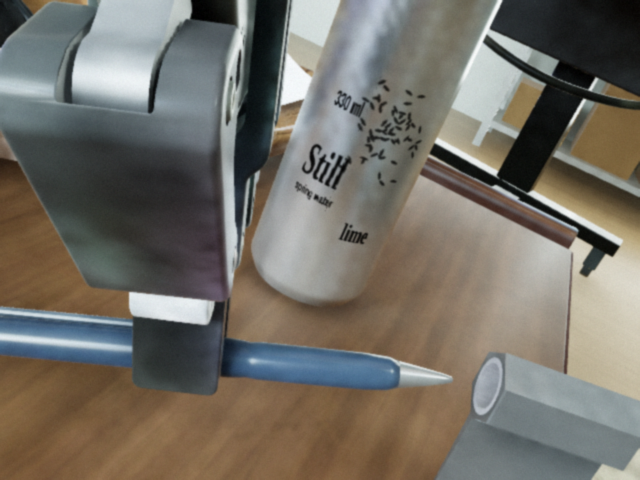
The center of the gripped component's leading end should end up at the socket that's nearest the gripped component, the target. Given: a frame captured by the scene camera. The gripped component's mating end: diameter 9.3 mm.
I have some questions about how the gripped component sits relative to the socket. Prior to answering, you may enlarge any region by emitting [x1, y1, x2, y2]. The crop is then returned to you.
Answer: [340, 270, 550, 480]
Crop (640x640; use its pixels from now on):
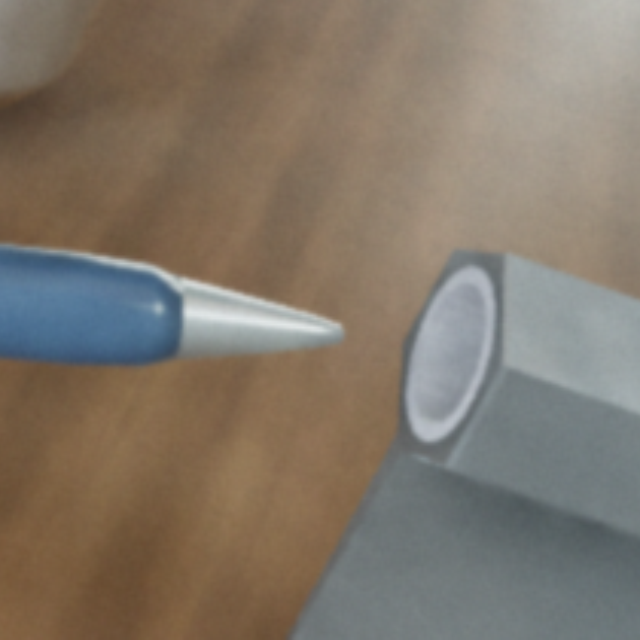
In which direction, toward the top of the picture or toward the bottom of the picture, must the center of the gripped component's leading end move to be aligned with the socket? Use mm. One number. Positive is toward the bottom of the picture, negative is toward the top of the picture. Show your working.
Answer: Leading end at (344, 335), socket at (449, 352)
Gap along the axis ≈ 9.3 mm
Pushed straight in, it lands at (441, 369)
Its miss has a component of 17.8 px toward the bottom of the picture
Scale that way ≈ 11.43 px/mm
Offset = 17.8 / 11.43 = 1.6 mm
So: -1.6
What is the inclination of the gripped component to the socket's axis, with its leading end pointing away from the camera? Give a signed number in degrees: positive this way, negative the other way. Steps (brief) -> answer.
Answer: If it were straight, the gripped component would be seen about 69° from end-on
It's seen about 75° from end-on
Its back end leans 75 - 69 = 6° further from the camera, so its leading end points nearer to the camera
So: -6
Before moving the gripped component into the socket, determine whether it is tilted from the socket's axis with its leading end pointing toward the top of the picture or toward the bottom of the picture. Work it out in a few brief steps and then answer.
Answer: Leading end at (344, 335)
20 mm back along its center line: (119, 312)
If it were straight, that would be at (134, 261)
The difference has a component of 54.2 px toward the bottom of the picture
At about 11.59 px/mm, that's 54.2 / 11.59 = 4.7 mm
Its back end leans asin(4.7 / 20) = 14° that way, so its leading end points toward the top of the picture
So: up
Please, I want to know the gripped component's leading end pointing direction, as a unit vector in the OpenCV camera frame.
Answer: [0.99, 0.11, 0.04]
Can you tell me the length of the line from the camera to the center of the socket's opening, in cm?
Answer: 18.3 cm
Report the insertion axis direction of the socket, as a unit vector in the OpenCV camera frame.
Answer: [0.93, 0.34, 0.10]
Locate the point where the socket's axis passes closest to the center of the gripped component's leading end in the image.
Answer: (352, 318)
